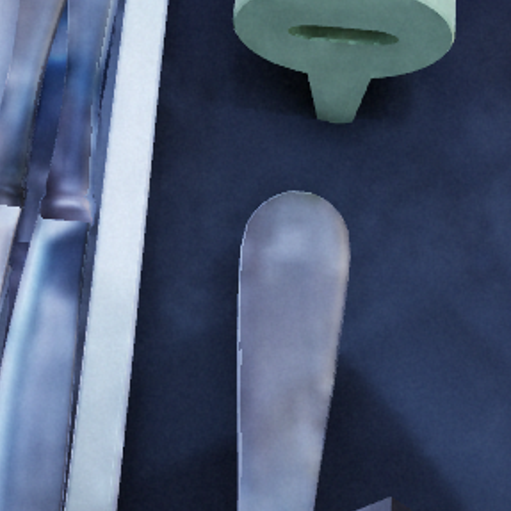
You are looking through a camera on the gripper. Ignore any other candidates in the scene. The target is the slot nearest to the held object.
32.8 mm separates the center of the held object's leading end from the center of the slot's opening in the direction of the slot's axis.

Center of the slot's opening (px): (343, 35)
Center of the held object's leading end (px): (300, 192)
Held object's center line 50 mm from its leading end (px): (278, 457)
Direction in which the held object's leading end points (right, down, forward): [0.05, -0.88, 0.47]
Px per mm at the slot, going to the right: 4.8
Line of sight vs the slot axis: 64°
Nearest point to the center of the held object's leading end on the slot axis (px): (331, 187)
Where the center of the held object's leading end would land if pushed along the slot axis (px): (313, 44)
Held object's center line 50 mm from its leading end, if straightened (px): (276, 459)

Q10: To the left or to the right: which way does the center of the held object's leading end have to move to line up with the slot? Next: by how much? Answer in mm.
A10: Right, 6 mm

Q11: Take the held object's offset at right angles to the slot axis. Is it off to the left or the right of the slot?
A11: left

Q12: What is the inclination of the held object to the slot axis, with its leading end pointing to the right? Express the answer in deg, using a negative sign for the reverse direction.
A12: -1

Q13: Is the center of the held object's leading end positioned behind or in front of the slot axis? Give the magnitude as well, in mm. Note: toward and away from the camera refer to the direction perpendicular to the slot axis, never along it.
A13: Behind, 5 mm

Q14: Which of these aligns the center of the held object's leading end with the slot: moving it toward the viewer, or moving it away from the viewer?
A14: Toward

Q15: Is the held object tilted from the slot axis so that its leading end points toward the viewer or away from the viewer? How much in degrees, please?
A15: Away, 6°

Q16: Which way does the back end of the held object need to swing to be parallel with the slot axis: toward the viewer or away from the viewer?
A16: Away
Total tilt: 6°
